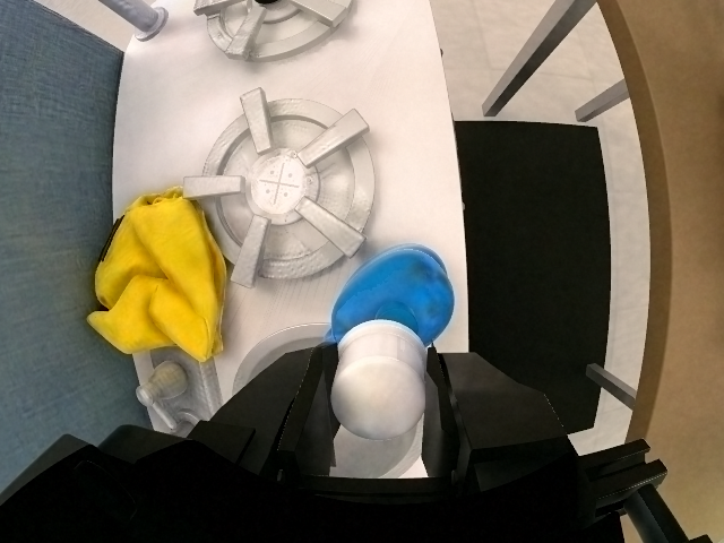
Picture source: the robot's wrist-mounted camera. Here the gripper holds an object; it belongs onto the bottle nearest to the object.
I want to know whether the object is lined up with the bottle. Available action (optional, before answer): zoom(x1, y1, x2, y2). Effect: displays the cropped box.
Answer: zoom(300, 260, 490, 450)
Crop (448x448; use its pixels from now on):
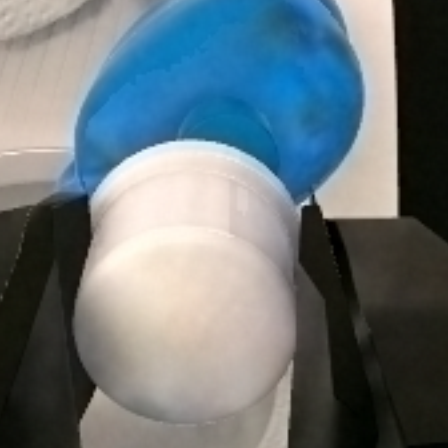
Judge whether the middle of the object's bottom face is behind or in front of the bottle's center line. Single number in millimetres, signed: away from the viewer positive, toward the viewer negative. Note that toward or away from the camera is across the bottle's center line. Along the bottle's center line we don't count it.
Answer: +2
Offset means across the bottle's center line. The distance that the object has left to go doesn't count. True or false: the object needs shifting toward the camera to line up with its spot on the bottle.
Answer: True
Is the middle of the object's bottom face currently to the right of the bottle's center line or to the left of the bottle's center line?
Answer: left
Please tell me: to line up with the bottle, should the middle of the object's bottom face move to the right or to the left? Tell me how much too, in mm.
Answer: 5 mm right
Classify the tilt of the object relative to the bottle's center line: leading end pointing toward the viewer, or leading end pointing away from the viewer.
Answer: away
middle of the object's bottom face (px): (191, 246)
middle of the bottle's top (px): (226, 164)
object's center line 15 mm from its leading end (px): (188, 297)
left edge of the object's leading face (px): (81, 244)
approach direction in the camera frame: [0.08, -0.10, 0.99]
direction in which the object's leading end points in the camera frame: [0.08, -0.06, 0.99]
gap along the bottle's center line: 26 mm
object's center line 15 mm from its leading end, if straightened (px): (187, 302)
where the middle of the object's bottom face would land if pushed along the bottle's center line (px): (195, 181)
